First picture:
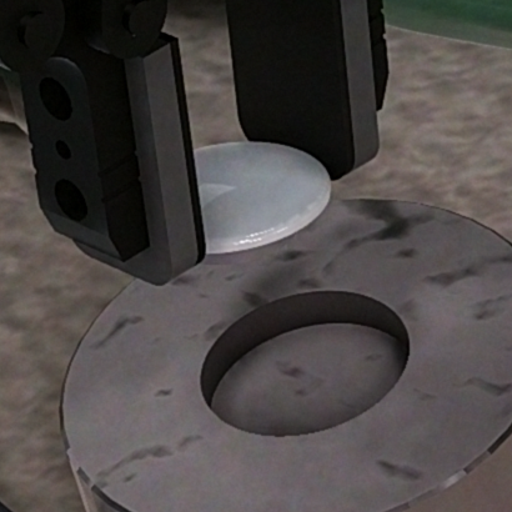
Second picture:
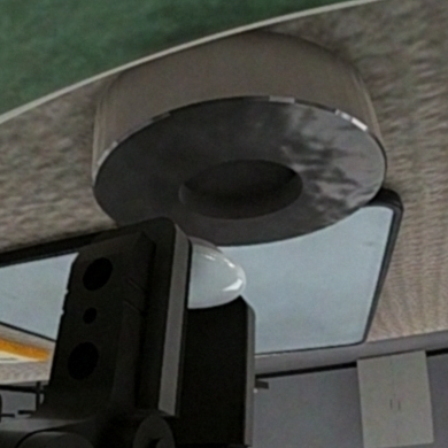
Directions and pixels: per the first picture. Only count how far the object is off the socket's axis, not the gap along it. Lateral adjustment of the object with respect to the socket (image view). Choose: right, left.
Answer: Right
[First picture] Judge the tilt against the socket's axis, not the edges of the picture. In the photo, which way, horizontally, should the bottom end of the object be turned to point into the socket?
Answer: Right
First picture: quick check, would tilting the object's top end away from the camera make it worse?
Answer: yes
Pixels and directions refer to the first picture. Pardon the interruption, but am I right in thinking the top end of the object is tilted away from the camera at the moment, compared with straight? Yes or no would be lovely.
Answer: Yes
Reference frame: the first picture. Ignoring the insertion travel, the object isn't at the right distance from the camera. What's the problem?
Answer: It's too far from the camera.
